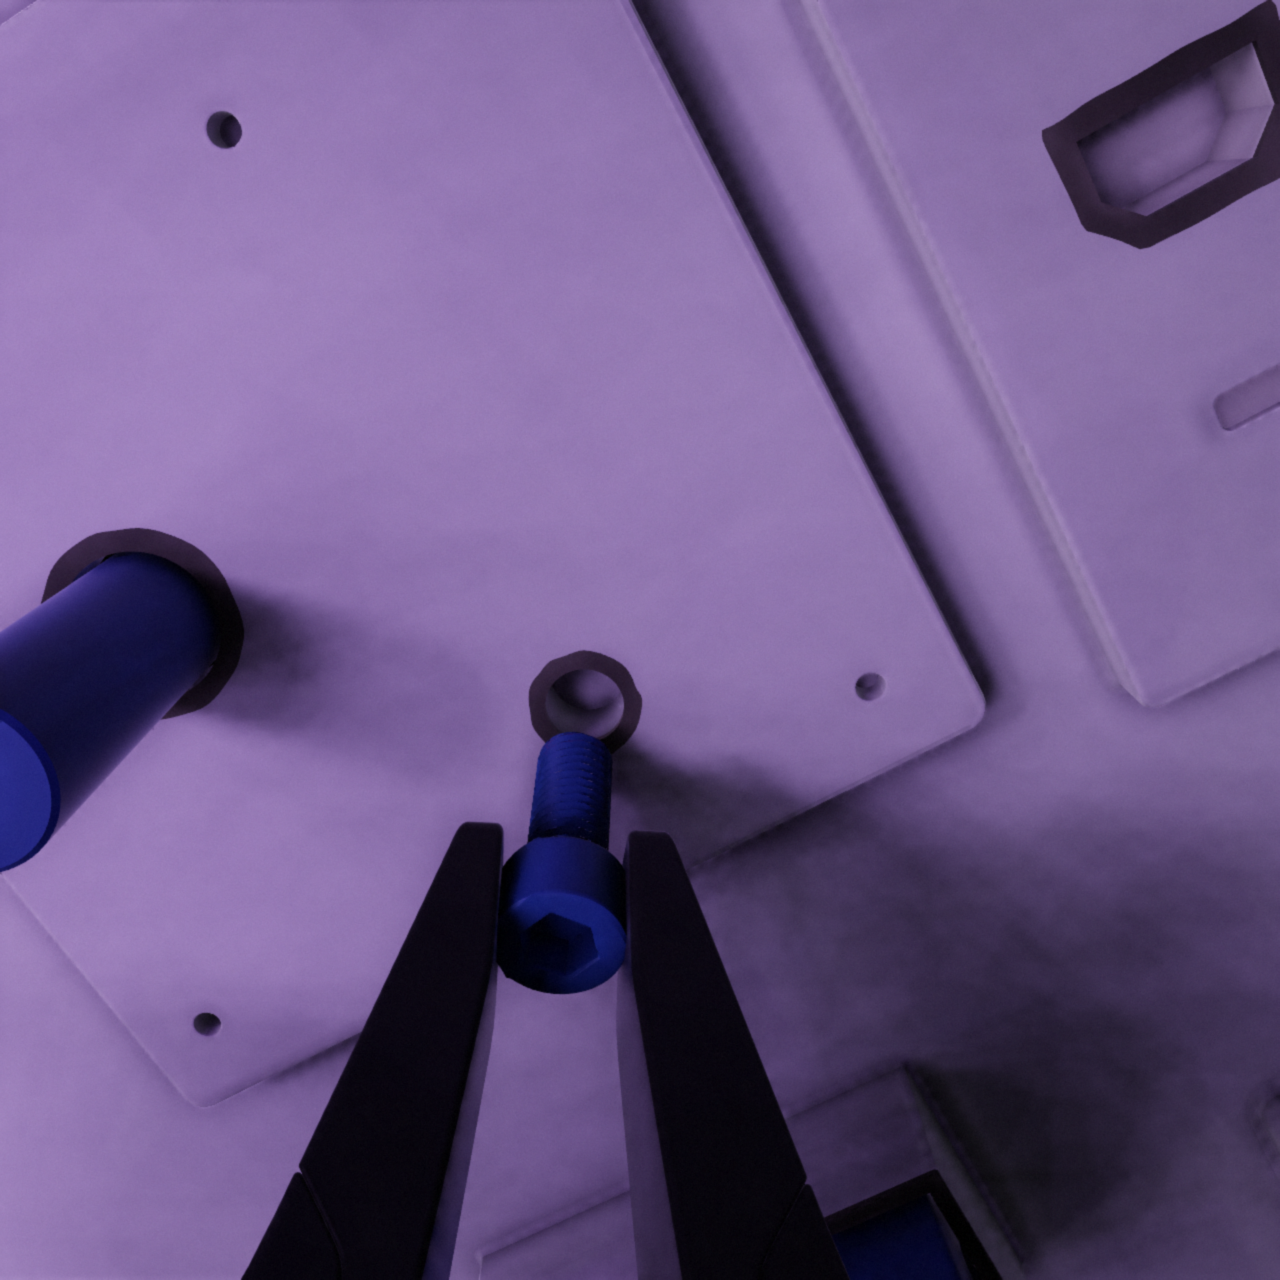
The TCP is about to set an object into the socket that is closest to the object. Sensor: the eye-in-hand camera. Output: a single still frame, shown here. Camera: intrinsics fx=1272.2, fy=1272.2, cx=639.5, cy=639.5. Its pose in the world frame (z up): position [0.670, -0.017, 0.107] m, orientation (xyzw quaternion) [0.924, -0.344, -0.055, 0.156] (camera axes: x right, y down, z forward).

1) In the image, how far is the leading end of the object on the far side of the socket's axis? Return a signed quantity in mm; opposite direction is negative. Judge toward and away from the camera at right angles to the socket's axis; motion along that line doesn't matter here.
+4.5

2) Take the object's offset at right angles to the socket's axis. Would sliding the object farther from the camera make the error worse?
Yes

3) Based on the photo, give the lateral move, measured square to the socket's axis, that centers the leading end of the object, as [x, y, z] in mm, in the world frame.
[3.6, 2.8, 0.0]

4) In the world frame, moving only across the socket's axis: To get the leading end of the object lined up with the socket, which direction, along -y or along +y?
+y

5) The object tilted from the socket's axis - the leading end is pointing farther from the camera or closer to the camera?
Closer

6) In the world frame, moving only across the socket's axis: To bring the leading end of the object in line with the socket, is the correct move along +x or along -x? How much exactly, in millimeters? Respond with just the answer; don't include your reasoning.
3.6 mm +x
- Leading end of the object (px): (575, 758)
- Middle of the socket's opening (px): (584, 706)
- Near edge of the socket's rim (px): (588, 669)
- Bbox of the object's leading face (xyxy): [538, 728, 612, 789]
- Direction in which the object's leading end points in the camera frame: [0.01, -0.50, 0.87]
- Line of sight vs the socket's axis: 22°
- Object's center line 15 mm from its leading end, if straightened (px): (569, 822)
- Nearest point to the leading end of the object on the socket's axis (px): (583, 721)
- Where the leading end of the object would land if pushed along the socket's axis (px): (577, 742)
